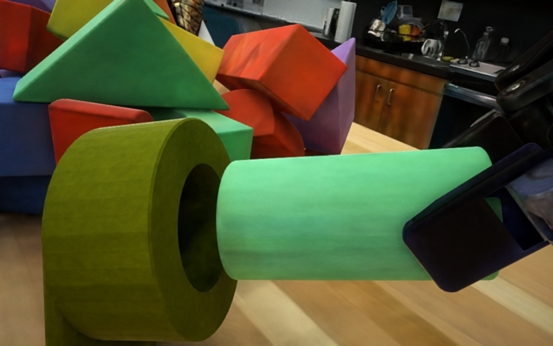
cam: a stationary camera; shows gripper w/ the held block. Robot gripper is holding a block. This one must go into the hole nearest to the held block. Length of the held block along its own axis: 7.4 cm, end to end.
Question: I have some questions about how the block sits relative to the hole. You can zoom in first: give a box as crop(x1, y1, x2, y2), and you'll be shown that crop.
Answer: crop(110, 16, 440, 346)
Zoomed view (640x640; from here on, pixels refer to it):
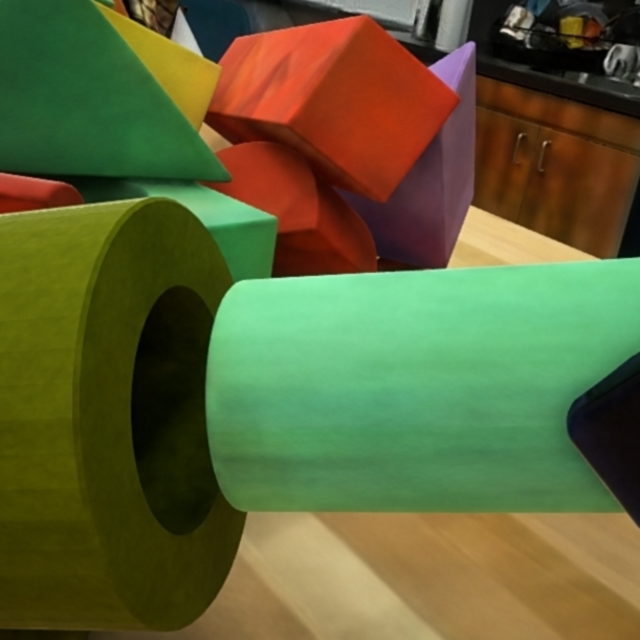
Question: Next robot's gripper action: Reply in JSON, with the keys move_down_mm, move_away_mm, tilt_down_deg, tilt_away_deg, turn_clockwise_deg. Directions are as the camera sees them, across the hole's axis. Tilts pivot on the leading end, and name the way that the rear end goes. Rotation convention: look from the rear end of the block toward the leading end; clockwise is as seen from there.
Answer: {"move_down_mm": 1.7, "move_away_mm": -2.5, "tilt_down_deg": -1, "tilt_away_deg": -2, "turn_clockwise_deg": 0}
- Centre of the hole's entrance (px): (186, 407)
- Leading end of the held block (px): (242, 393)
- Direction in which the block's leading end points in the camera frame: [-0.97, 0.05, 0.22]
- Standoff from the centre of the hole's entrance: 9 mm
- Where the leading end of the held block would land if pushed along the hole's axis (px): (192, 396)
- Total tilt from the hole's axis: 2°
